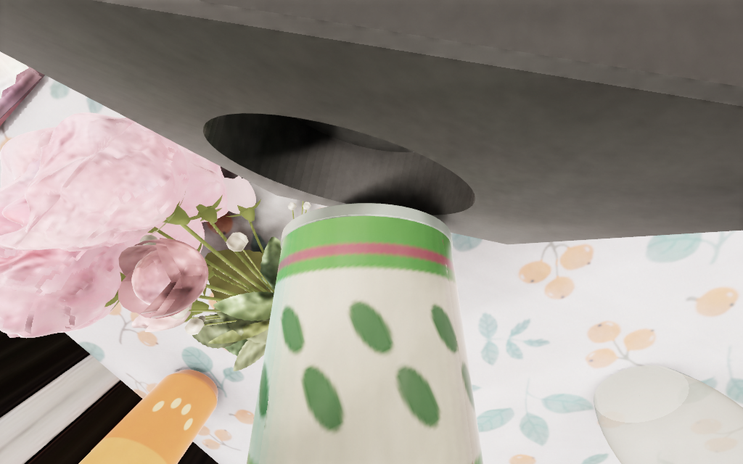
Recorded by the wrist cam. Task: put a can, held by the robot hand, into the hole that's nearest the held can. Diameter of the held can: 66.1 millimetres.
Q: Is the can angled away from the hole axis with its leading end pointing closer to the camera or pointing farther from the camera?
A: farther
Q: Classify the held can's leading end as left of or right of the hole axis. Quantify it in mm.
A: right, 12 mm
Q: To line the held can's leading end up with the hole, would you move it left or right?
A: left
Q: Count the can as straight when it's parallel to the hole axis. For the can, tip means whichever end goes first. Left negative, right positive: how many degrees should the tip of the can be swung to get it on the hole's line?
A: 10.1°
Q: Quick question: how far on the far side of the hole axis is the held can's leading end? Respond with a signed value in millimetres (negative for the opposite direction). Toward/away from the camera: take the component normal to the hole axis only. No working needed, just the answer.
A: 30
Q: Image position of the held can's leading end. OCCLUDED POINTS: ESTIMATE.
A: (367, 245)
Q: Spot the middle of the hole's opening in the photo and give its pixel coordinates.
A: (345, 184)
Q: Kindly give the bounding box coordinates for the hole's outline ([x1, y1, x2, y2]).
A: [203, 113, 475, 215]
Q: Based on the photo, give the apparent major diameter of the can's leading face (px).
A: 169 px
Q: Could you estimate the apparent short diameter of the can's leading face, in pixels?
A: 65 px
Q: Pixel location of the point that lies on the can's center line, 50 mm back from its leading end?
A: (366, 388)
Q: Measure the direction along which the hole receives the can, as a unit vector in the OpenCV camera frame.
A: [0.22, -0.97, 0.07]
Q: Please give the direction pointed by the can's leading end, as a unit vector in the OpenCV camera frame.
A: [0.00, -0.91, 0.42]
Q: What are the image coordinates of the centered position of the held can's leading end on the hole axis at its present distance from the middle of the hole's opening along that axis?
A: (333, 236)
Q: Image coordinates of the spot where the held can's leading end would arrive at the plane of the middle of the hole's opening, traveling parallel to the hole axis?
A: (375, 208)
